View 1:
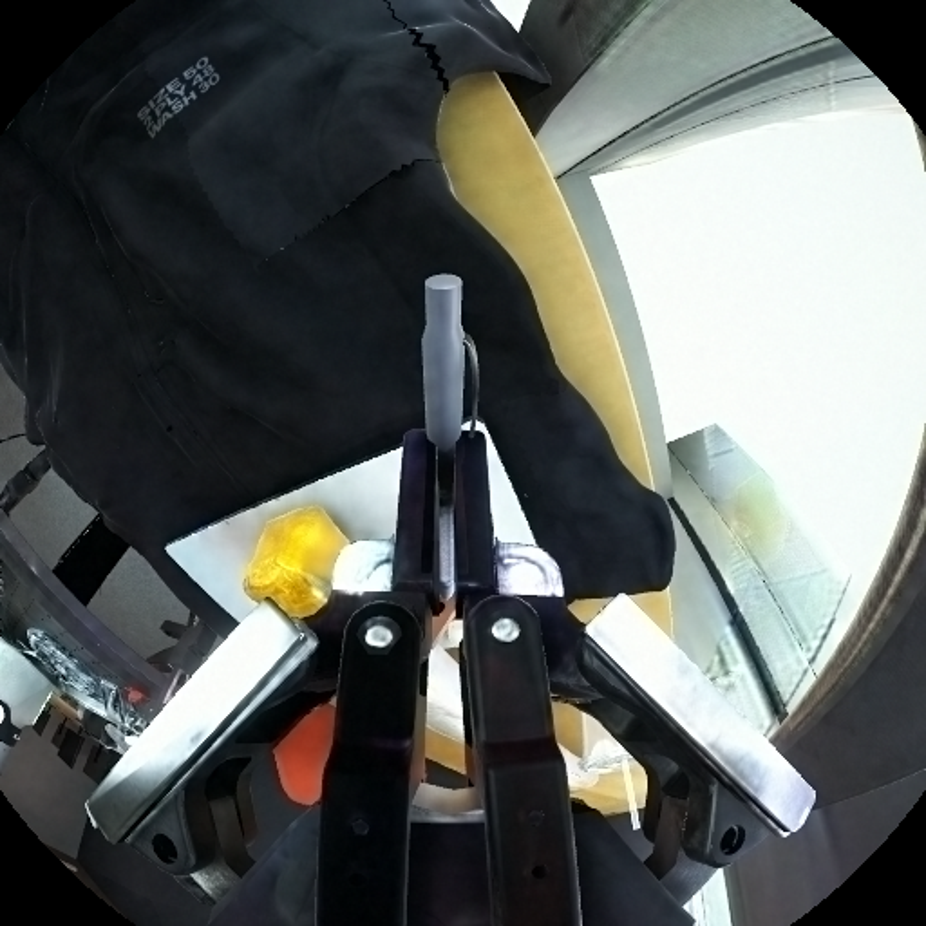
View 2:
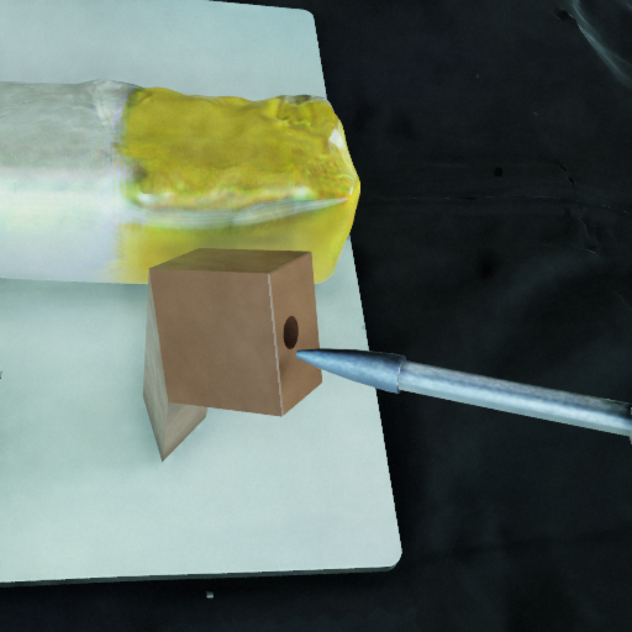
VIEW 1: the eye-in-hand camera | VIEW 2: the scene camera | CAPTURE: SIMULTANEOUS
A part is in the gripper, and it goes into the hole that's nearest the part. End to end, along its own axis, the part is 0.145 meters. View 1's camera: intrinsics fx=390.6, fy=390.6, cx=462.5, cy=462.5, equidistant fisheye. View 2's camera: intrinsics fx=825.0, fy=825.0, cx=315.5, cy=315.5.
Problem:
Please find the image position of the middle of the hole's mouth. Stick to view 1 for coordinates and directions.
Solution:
(435, 604)
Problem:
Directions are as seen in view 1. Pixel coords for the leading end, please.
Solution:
(446, 598)
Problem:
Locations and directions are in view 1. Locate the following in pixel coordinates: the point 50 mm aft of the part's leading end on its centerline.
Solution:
(445, 551)
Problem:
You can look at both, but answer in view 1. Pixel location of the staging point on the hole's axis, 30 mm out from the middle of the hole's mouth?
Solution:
(433, 594)
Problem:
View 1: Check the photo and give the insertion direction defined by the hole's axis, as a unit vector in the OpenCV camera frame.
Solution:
[-0.03, 0.48, 0.88]
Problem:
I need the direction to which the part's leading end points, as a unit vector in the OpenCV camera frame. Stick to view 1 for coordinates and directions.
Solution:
[-0.03, 0.62, 0.78]
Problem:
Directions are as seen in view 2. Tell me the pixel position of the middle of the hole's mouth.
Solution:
(291, 332)
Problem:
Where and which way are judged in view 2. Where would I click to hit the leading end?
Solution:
(297, 353)
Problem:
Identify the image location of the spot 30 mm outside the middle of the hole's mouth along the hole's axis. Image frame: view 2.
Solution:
(393, 340)
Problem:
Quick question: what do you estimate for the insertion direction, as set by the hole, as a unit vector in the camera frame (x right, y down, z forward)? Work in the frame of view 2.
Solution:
[-0.90, -0.06, 0.44]
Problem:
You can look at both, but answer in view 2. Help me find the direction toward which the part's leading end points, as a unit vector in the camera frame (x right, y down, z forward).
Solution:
[-0.93, -0.17, 0.32]
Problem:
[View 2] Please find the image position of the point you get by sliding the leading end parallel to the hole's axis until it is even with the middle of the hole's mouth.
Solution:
(288, 352)
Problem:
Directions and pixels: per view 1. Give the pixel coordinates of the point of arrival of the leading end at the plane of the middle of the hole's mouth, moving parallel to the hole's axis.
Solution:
(446, 599)
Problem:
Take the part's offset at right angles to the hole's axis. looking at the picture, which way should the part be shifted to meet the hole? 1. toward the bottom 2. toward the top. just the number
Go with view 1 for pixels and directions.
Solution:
1
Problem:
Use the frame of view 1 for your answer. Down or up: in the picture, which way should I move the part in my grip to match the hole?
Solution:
down
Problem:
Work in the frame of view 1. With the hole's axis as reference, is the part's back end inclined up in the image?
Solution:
Yes
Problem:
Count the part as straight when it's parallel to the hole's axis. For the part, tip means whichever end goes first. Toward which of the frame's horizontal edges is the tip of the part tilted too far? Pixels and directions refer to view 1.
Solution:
Toward the bottom edge
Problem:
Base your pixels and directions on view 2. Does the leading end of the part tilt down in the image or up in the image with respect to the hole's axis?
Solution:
Up
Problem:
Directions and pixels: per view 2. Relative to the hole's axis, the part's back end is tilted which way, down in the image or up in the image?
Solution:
Down
